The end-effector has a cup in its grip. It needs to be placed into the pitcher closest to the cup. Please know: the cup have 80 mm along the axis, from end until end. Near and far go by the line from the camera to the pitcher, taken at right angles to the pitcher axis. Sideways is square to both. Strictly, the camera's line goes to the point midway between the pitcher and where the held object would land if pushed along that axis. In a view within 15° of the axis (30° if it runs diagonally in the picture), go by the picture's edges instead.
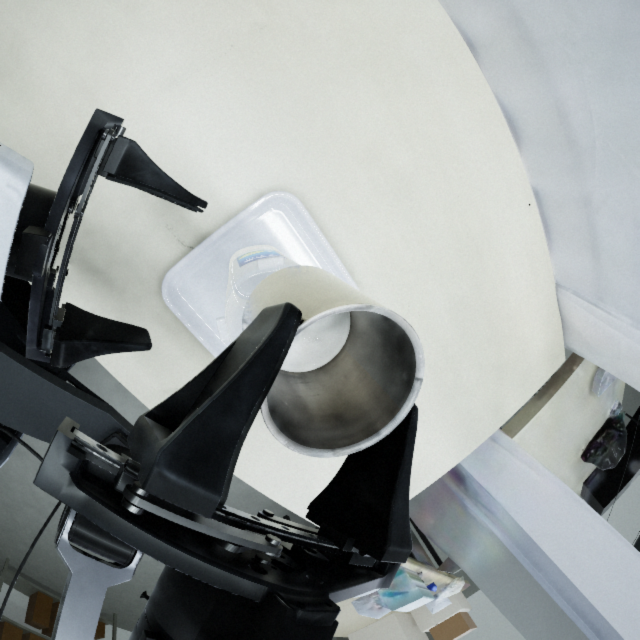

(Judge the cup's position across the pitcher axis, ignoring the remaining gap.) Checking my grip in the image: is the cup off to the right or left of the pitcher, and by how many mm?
Right, 9.8 mm
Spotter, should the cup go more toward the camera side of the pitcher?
No
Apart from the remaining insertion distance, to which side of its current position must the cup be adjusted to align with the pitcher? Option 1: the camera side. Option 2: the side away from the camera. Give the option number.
2
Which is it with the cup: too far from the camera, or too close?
Too close to the camera, 6.9 mm.
